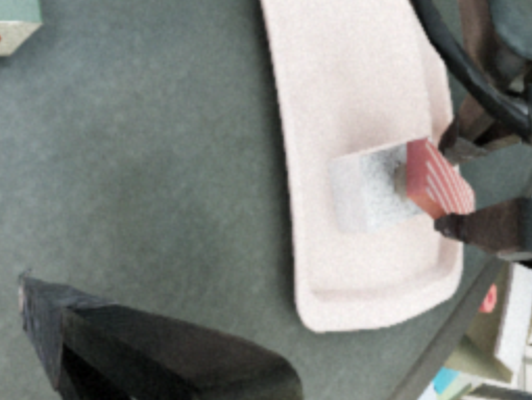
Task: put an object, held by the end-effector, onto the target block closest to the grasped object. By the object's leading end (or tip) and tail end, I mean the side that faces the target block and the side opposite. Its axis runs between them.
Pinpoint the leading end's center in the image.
(433, 195)
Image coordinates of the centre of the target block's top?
(405, 182)
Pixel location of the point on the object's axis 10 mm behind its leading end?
(450, 193)
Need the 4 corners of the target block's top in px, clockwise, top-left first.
(357, 156), (433, 134), (445, 205), (370, 237)
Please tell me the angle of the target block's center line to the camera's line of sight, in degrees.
54
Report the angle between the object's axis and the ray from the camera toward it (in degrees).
70
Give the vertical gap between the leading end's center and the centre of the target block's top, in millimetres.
15.1
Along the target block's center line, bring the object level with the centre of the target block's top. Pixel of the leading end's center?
(410, 195)
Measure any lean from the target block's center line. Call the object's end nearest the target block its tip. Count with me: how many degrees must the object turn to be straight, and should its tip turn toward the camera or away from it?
14 degrees, away from the camera.
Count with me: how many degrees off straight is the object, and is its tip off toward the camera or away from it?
14 degrees, toward the camera.
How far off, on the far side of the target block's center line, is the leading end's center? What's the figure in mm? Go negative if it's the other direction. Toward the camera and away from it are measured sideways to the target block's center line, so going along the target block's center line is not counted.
3.4
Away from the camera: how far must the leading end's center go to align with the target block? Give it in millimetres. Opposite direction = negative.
-3.4
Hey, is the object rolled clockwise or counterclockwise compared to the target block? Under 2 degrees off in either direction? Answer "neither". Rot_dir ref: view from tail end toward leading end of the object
Clockwise
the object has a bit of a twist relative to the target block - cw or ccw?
cw
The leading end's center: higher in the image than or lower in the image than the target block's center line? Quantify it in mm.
6.5 mm lower
